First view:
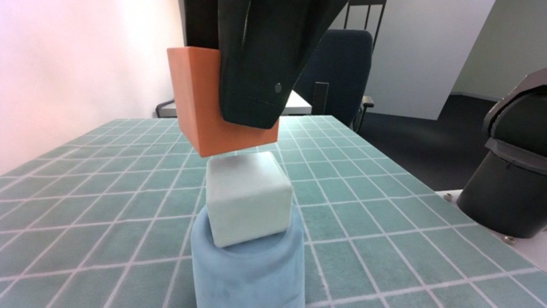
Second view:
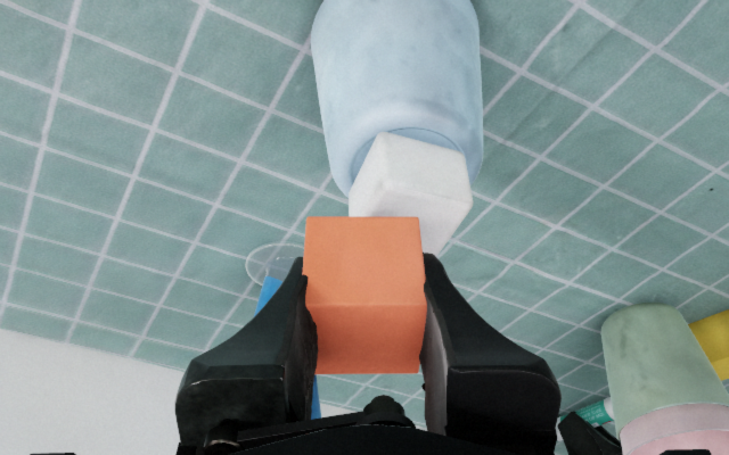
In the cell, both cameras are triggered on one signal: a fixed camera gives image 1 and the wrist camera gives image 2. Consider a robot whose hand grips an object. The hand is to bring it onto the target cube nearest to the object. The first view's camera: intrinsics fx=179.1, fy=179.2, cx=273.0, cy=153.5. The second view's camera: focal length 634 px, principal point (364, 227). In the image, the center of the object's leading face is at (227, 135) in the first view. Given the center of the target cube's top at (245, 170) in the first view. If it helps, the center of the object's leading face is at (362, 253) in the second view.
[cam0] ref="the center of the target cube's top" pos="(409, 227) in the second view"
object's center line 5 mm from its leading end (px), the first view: (226, 125)
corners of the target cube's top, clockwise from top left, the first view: (207, 157), (271, 149), (294, 186), (206, 203)
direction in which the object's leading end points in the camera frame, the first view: [-0.08, 0.89, 0.44]
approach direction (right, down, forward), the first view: [-0.03, 0.87, 0.49]
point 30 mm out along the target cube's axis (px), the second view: (416, 300)
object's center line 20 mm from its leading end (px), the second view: (362, 301)
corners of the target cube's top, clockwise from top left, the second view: (383, 184), (475, 206), (432, 264), (348, 247)
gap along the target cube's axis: 10.8 mm
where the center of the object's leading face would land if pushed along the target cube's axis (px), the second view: (361, 228)
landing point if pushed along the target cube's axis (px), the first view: (229, 155)
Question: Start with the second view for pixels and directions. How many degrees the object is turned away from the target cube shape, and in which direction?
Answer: 19.1° counterclockwise
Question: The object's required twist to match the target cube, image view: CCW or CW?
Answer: CW
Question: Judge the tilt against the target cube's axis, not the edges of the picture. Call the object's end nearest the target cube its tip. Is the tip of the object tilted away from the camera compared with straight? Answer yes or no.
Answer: yes
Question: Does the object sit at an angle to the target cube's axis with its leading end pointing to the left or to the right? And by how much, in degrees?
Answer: 0.3 degrees right
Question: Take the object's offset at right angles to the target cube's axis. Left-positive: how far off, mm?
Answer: 16.5 mm
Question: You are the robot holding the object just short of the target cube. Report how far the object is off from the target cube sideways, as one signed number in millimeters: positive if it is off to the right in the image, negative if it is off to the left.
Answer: -16.5 mm
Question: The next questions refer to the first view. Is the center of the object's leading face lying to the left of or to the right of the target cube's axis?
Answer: left
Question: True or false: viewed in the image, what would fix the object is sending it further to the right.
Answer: True
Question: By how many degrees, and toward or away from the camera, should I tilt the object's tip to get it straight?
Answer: 2.4 degrees, away from the camera.
